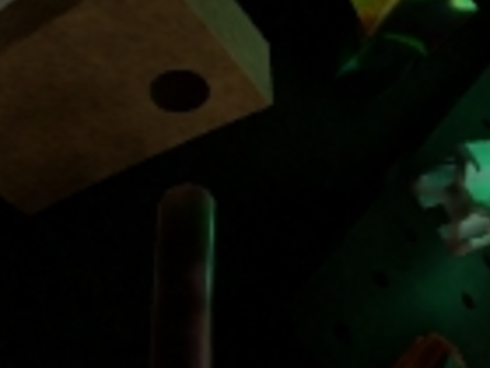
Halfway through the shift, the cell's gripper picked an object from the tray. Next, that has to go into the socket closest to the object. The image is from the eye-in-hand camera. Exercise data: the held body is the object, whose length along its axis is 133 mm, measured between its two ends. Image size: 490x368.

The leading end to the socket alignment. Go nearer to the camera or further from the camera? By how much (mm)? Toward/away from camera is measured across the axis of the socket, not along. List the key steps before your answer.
Leading end at [187, 195], socket at [179, 91]
Gap along the axis ≈ 22.0 mm
Pushed straight in, it lands at [191, 105]
Its miss has a component of 12.9 px further from the camera
Scale that way ≈ 4.09 px/mm
Offset = 12.9 / 4.09 = 3.2 mm
=> nearer, 3.2 mm
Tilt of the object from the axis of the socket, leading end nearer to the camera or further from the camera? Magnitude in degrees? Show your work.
Leading end at [187, 195]
20 mm back along its center line: [183, 306]
If it were straight, that would be at [182, 299]
The difference has a component of 7.5 px further from the camera
At about 3.58 px/mm, that's 7.5 / 3.58 = 2.1 mm
Its back end leans asin(2.1 / 20) = 6° that way, so its leading end points nearer to the camera
=> nearer, 6°
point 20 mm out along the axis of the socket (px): [174, 172]
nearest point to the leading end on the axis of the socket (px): [173, 182]
